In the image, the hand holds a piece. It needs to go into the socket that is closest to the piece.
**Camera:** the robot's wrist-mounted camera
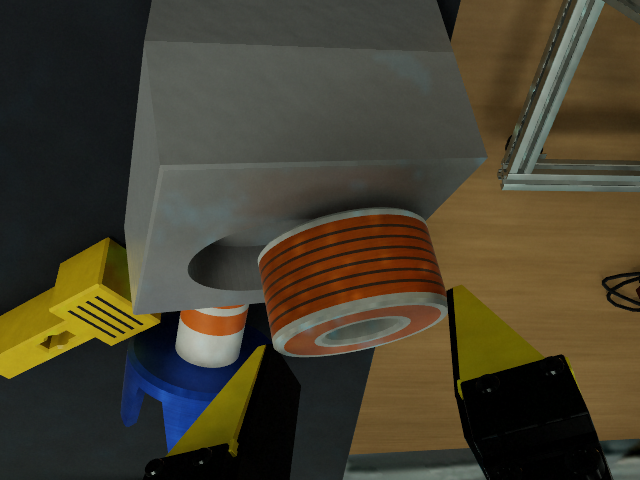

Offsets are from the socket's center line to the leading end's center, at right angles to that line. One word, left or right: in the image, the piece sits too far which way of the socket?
right
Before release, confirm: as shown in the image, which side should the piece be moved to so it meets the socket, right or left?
Left
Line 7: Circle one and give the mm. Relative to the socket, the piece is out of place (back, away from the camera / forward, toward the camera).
Forward, toward the camera, 5.1 mm
